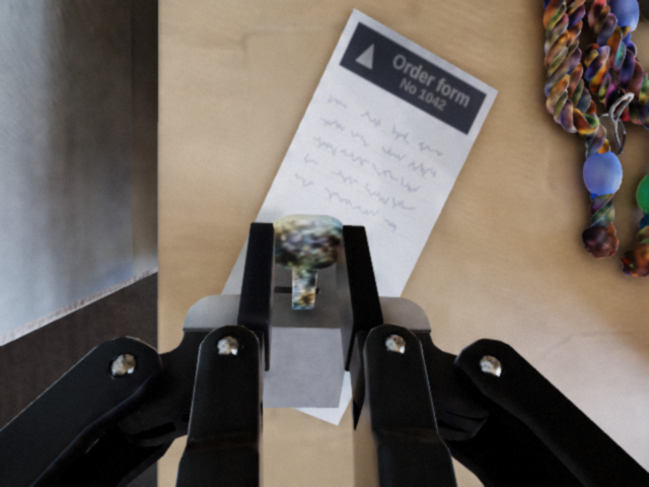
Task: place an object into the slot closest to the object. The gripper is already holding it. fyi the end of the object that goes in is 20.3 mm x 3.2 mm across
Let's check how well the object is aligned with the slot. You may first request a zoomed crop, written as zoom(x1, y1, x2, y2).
zoom(200, 150, 430, 380)
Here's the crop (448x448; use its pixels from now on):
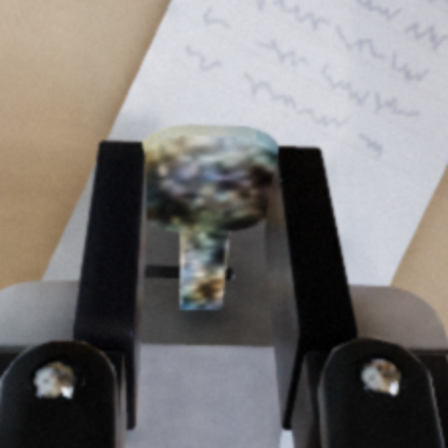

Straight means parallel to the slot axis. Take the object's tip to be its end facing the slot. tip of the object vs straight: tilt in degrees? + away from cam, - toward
+22°

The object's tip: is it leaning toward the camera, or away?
away

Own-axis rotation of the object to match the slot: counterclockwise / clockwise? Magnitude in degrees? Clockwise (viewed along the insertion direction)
clockwise, 2 deg

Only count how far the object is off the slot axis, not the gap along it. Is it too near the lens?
Yes

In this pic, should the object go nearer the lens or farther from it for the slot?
Farther

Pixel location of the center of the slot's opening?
(184, 272)

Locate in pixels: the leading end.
(200, 302)

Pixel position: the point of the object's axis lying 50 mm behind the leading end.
(212, 147)

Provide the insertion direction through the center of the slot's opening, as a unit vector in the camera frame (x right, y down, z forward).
[-0.09, 0.86, 0.51]

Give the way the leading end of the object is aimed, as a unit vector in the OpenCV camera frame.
[-0.08, 0.60, 0.80]

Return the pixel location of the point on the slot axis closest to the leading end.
(184, 268)

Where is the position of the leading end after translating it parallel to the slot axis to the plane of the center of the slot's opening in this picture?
(200, 307)
